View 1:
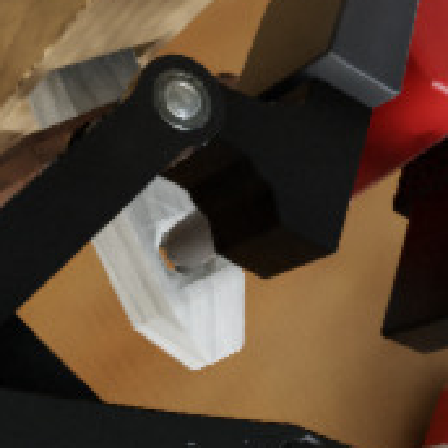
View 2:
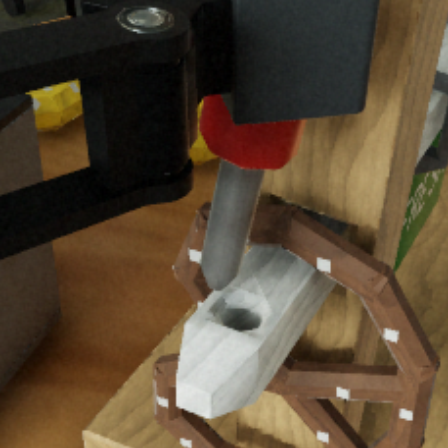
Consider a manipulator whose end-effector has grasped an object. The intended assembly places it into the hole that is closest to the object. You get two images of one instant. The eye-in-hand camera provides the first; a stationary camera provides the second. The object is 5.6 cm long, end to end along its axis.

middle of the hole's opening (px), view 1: (186, 247)
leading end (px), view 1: (172, 255)
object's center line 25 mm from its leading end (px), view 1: (280, 178)
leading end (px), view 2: (215, 286)
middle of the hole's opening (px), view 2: (242, 310)
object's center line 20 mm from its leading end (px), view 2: (238, 185)
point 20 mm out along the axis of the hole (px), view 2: (248, 211)
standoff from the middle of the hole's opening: 3.5 mm
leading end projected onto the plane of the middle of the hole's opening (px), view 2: (215, 303)
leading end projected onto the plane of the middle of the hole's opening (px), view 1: (161, 262)
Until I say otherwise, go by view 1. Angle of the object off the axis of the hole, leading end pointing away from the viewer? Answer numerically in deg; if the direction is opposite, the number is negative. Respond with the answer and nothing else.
-8
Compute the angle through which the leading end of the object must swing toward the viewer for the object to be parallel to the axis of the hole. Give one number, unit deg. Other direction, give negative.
-8
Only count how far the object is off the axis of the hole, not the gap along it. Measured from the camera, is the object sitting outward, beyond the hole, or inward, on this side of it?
Inward
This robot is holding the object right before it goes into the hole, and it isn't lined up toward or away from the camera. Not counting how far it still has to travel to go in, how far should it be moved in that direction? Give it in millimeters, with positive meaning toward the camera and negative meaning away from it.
-4.7 mm
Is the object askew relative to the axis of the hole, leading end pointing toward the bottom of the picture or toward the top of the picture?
down
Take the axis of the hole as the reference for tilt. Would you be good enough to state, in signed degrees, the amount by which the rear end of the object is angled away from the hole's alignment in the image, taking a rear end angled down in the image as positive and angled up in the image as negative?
-3°
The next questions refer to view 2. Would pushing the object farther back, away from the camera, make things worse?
Yes
